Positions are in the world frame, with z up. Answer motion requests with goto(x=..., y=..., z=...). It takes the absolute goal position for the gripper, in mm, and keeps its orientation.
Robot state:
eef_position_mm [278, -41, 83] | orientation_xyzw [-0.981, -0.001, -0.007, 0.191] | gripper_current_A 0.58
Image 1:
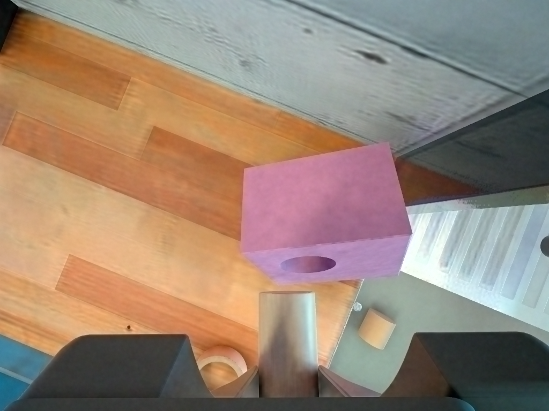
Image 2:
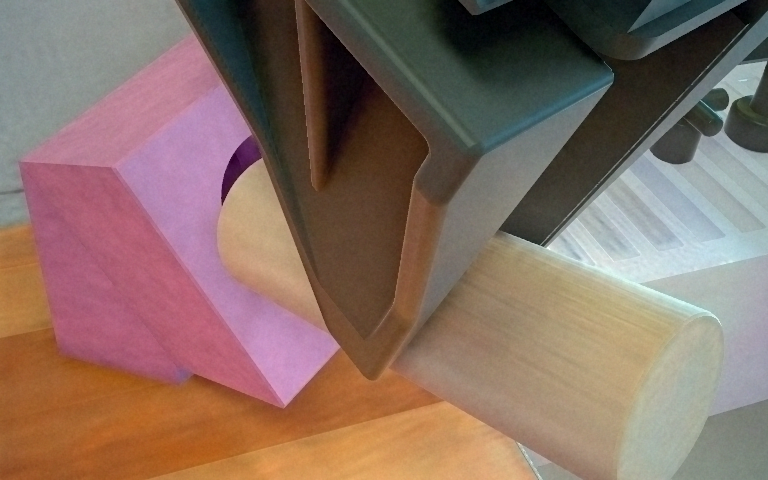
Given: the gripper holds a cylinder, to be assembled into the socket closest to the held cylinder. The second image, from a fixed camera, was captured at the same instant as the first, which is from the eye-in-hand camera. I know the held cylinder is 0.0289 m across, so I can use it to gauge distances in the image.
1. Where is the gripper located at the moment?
[278, -41, 83]
